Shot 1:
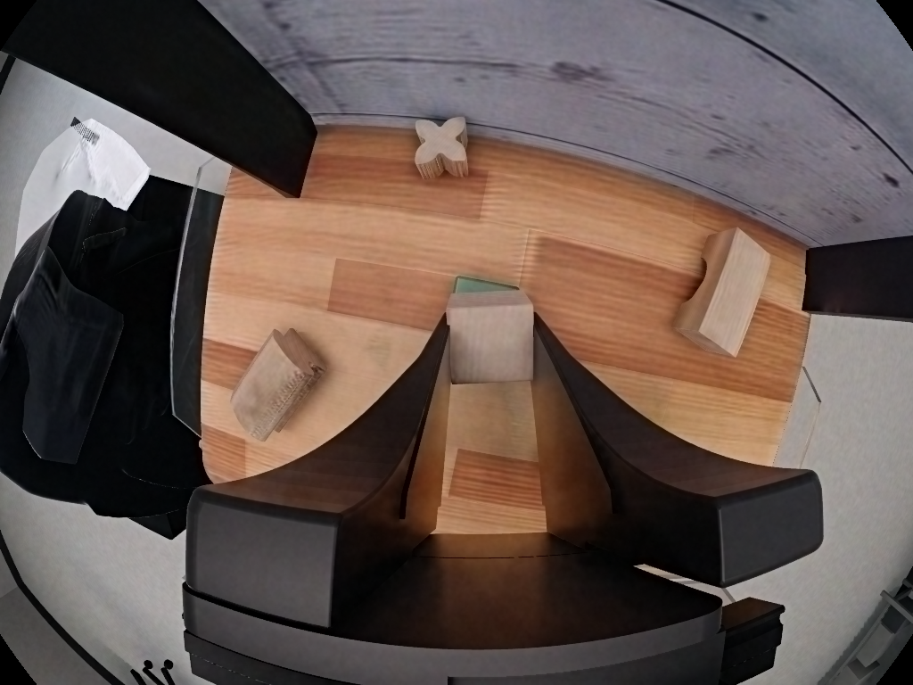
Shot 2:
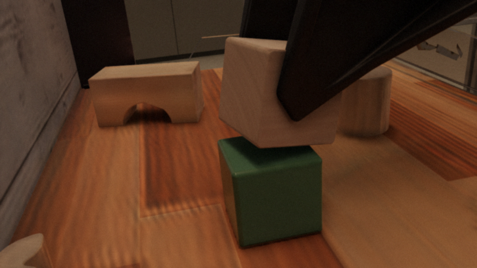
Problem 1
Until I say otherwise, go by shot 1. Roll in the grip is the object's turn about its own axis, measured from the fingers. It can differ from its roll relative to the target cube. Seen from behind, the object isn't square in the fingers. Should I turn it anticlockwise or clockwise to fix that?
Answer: clockwise

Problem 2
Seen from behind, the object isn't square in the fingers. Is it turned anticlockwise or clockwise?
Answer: anticlockwise

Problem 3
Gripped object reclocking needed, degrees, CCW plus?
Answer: -2.5°

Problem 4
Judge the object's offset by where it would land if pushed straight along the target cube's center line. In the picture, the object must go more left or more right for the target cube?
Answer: More left

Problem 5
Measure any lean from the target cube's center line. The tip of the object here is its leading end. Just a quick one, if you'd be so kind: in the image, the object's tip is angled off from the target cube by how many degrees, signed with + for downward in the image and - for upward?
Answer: -12.2°

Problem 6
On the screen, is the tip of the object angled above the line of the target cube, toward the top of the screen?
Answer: Yes

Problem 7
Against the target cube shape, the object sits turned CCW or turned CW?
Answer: CCW

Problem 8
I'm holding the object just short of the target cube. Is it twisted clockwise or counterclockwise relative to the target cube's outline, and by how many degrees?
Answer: Counterclockwise, 13.5 degrees.

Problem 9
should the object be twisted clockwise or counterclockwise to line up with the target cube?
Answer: clockwise

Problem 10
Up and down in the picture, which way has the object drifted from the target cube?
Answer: Down

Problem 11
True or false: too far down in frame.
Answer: True

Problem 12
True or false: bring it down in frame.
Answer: False
